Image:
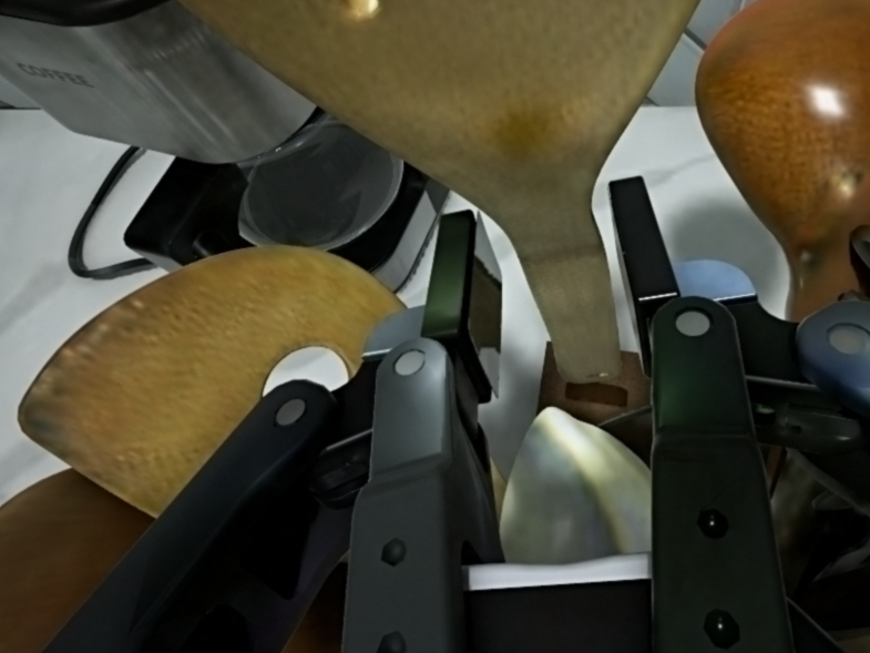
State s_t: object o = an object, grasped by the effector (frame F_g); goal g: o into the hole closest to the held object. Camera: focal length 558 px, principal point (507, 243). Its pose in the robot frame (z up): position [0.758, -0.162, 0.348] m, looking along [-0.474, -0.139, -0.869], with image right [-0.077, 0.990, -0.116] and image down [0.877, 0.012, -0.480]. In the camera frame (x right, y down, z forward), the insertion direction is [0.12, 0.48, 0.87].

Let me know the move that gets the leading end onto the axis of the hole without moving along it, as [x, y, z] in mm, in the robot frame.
[4.4, 1.3, 0.0]
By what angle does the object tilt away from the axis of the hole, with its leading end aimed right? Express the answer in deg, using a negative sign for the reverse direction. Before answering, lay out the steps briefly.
Leading end at (594, 376)
50 mm back along its center line: (586, 354)
If it were straight, that would be at (596, 343)
The difference has a component of 10.5 px left
At about 2.43 px/mm, that's 10.5 / 2.43 = 4.3 mm
Its tail end leans asin(4.3 / 50) = 5° that way, so its leading end points right
Answer: 5
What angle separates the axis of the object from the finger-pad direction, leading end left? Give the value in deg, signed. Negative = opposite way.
1
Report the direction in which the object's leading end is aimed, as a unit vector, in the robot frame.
[-0.09, 0.08, -0.99]
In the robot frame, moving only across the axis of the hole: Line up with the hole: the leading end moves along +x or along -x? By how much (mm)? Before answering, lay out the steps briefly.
Move right ≈ 1.0 mm, along [-0.08, 1.00, 0.00]
Move toward the bottom of the picture ≈ 4.5 mm, along [1.00, 0.08, 0.00]
x: 1.0 × -0.08 + 4.5 × 1.0 = 4.4 mm
Answer: 4.4 mm +x
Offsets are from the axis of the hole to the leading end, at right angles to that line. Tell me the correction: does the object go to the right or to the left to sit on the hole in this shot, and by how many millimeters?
To the right, 1.0 millimeters
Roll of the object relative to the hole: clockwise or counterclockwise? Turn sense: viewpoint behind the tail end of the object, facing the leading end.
Counterclockwise
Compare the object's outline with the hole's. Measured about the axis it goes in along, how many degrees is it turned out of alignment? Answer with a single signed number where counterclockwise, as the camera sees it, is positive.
+14 degrees
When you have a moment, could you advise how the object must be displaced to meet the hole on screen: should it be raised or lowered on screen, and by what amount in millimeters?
Lowered, 4.5 mm
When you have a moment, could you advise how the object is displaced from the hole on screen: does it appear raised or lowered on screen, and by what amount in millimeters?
Raised, 4.5 mm
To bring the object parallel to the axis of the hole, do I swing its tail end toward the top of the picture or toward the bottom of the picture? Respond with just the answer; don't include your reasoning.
Up
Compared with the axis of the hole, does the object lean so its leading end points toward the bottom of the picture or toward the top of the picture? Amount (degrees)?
5° up
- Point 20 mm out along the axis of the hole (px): (597, 382)
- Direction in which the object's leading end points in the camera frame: [0.20, 0.40, 0.90]
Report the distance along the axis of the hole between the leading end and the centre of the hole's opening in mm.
Unclear from nearly end-on: about 0 to 30 mm. A side view would settle it.
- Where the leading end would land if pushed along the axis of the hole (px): (593, 383)
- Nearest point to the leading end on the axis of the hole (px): (596, 385)
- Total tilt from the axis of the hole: 7°
